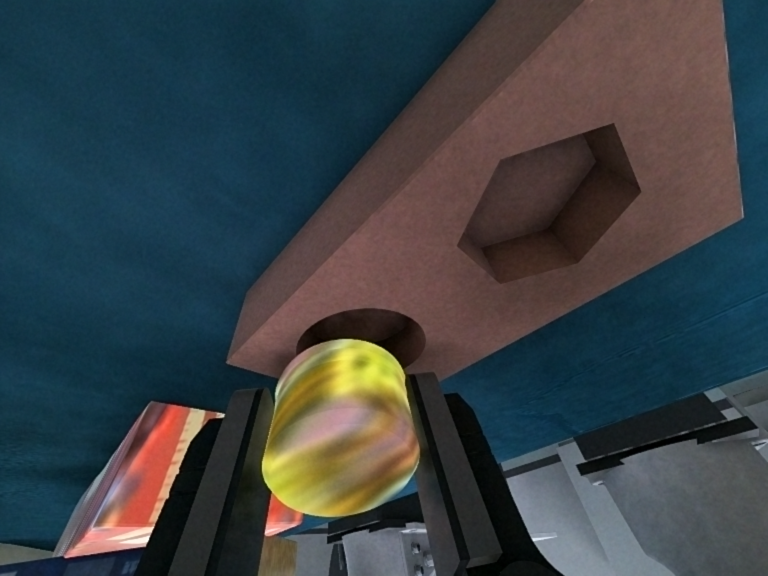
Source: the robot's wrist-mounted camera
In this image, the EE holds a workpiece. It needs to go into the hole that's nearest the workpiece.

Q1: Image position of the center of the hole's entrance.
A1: (361, 350)
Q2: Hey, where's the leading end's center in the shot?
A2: (342, 390)
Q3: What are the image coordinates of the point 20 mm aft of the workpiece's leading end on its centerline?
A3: (342, 458)
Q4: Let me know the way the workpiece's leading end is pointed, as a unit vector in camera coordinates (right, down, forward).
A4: [-0.13, -0.41, 0.90]
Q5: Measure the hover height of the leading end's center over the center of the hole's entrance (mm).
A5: 8.9 mm
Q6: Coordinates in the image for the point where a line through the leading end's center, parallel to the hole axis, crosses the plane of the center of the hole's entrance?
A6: (342, 362)
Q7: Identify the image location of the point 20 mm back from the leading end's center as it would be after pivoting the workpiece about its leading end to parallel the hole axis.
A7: (343, 473)
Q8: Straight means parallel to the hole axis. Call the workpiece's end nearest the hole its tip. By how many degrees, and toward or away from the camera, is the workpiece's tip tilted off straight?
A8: 20.4 degrees, away from the camera.
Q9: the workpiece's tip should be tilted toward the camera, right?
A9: yes
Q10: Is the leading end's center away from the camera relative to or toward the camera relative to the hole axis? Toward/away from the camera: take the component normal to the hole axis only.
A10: Away
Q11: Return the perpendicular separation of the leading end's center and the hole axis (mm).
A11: 8.0 mm
